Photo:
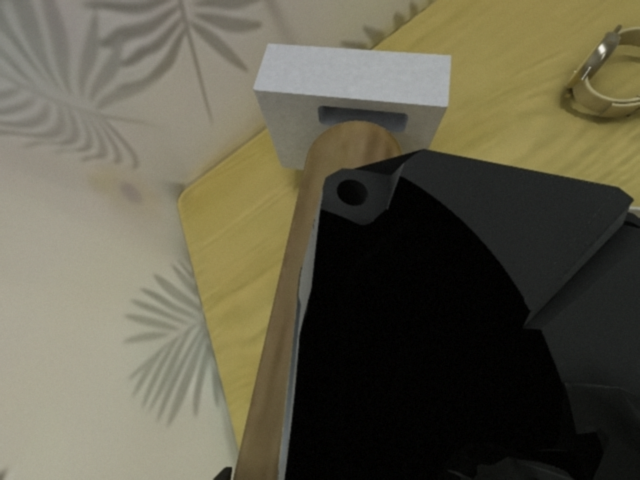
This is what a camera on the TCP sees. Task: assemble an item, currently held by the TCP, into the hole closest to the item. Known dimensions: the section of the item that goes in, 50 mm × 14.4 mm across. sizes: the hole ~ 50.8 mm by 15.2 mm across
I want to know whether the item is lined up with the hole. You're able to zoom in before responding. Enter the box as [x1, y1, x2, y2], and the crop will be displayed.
[290, 50, 460, 220]
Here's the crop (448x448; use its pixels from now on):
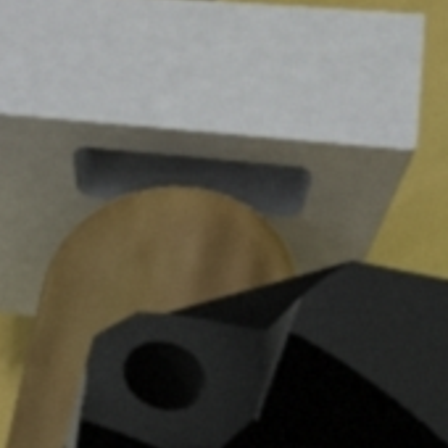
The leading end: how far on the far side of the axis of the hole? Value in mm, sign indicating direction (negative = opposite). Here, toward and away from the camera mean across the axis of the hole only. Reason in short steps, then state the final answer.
Leading end at [185, 204], hole at [188, 182]
Gap along the axis ≈ 9.1 mm
Pushed straight in, it lands at [191, 169]
Its miss has a component of 13.1 px nearer to the camera
Scale that way ≈ 3.37 px/mm
Offset = 13.1 / 3.37 = 3.9 mm
So: -3.9
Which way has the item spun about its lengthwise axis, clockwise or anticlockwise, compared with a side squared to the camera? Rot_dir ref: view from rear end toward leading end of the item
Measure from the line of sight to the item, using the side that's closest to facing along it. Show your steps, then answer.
Across its leading end, its midline runs from [144, 202] to [226, 207]
Square to the camera, that would run from [144, 199] to [226, 210]
So it's rolled about 6° anticlockwise
So: anticlockwise
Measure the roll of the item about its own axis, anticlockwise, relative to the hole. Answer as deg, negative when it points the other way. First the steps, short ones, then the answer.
Across its leading end, its midline runs from [144, 202] to [226, 207]
Matched to the hole, that would run from [144, 200] to [226, 208]
So it's rolled about 2° anticlockwise
So: 2
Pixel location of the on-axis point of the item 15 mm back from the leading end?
[175, 265]
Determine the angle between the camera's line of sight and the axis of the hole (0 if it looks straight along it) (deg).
49
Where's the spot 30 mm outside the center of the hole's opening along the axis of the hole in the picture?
[168, 300]
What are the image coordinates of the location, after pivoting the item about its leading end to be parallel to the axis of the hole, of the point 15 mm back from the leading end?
[174, 265]
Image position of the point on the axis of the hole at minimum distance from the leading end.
[182, 217]
